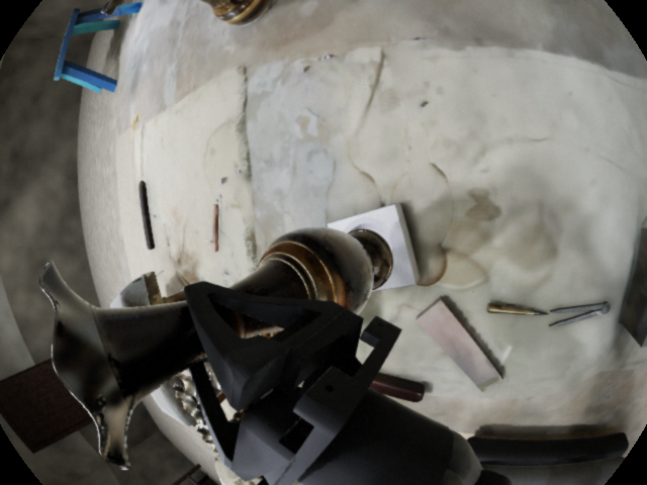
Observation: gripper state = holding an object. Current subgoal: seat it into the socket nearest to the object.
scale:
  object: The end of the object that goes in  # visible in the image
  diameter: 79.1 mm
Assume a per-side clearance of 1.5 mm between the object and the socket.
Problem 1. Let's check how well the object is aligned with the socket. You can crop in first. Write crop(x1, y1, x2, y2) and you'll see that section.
crop(50, 90, 420, 460)
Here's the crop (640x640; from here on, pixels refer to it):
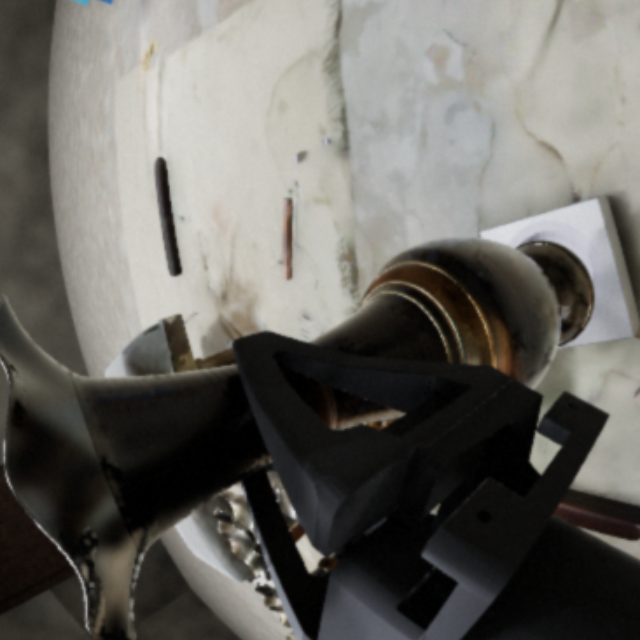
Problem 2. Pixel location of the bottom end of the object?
(543, 294)
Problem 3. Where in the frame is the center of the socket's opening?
(550, 273)
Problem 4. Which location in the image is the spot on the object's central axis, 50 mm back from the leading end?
(511, 308)
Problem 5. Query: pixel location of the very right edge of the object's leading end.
(595, 302)
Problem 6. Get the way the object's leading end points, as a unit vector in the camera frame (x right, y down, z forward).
[0.54, -0.12, 0.83]
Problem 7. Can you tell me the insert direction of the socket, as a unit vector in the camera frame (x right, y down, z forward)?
[0.48, -0.22, 0.85]
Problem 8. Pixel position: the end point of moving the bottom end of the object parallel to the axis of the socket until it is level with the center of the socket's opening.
(579, 265)
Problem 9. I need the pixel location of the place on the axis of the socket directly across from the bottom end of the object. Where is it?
(509, 303)
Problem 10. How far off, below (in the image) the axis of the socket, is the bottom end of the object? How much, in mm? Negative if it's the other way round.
-12
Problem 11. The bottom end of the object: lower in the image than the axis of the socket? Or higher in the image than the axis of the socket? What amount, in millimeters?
Higher, 12 mm
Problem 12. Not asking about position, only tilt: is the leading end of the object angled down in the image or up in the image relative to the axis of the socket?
Down
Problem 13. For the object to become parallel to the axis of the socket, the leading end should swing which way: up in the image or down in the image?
Up
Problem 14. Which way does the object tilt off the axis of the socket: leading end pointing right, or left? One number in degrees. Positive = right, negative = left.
4
